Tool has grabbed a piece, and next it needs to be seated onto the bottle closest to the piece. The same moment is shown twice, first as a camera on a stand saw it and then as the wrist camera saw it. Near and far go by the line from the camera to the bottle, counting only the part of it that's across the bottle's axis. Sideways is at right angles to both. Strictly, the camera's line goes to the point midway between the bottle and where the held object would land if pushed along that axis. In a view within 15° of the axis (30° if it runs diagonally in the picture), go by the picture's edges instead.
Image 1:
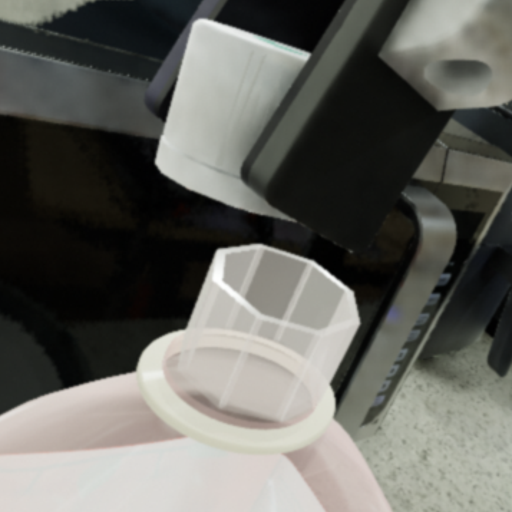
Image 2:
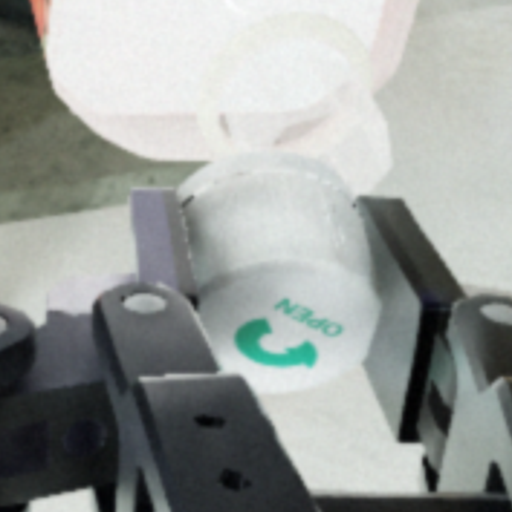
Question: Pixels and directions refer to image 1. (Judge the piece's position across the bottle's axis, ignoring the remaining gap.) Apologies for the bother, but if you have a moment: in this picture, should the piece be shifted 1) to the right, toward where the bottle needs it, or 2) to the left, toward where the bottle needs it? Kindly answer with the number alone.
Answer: 1
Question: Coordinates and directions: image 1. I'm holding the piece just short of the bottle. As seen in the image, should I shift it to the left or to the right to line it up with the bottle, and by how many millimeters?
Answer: To the right, 10.1 mm
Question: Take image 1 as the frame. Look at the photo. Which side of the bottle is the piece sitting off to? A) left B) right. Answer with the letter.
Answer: A
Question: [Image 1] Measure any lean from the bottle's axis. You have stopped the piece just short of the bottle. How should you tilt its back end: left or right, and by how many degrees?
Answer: Right, 6.2°
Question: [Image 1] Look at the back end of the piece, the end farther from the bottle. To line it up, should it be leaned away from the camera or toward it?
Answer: Toward it
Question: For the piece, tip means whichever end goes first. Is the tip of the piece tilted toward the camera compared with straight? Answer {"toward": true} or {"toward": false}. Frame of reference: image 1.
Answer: {"toward": true}
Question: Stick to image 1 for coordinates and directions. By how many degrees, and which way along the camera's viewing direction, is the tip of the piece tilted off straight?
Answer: 5.4° toward the camera
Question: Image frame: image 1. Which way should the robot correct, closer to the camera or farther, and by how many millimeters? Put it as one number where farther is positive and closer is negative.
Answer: -8.3 mm
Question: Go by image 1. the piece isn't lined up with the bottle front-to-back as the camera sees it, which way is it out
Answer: back, away from the camera
